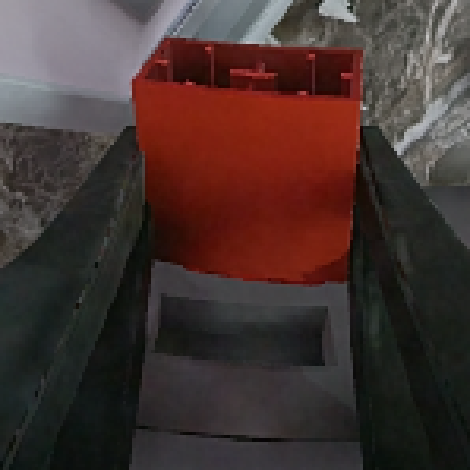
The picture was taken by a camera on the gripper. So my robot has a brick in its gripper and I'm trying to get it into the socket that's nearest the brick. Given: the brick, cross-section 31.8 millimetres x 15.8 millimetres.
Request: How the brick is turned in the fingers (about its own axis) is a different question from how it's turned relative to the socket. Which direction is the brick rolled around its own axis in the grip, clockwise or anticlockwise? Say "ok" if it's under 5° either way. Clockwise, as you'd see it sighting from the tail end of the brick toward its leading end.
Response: clockwise

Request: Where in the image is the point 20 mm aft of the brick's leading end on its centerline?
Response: (254, 183)

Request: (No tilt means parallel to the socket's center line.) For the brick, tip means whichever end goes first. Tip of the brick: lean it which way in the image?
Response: Left

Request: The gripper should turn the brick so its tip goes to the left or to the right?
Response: So the tip goes to the left.

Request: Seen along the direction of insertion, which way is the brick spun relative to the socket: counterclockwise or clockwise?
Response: It's spun clockwise.

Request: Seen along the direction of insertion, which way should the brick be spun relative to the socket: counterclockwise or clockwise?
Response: It should be spun counterclockwise.

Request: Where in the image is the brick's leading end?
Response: (256, 261)

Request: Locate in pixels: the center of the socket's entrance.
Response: (243, 331)

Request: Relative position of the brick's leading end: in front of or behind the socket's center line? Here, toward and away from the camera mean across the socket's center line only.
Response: in front

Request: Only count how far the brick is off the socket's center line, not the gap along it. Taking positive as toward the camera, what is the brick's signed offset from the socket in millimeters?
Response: +5.7 mm

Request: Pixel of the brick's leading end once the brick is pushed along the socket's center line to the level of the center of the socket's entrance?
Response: (244, 349)

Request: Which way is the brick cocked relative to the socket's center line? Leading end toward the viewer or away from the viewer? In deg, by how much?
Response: 11.1° away

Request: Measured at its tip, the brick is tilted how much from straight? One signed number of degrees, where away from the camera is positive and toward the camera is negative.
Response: +11.1°

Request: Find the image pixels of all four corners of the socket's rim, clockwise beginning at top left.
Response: (160, 293), (328, 306), (337, 365), (145, 351)

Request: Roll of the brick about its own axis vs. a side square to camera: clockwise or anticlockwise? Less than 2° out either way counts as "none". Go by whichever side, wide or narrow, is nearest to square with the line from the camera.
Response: clockwise

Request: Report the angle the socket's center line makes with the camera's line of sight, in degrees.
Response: 46.1
